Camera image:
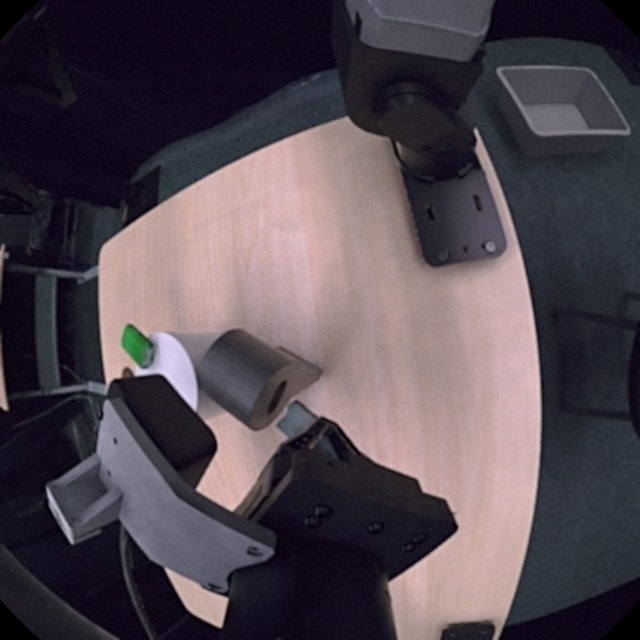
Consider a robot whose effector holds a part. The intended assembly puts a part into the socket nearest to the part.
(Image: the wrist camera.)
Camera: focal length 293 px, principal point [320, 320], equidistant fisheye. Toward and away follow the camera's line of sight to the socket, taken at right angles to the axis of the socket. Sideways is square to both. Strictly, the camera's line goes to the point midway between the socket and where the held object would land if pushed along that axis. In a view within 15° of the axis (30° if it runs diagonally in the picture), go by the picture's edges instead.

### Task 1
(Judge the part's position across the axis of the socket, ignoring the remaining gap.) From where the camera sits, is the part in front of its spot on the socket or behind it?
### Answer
behind

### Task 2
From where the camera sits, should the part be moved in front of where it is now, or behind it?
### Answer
in front

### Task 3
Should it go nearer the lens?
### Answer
Yes

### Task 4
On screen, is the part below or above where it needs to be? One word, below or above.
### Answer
below

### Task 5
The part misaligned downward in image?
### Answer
Yes

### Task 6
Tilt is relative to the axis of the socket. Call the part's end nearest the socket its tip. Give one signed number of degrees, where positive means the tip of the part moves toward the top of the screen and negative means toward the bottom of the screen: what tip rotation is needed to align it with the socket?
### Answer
-9

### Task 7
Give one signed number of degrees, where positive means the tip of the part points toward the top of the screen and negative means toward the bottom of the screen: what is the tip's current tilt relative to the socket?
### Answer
9
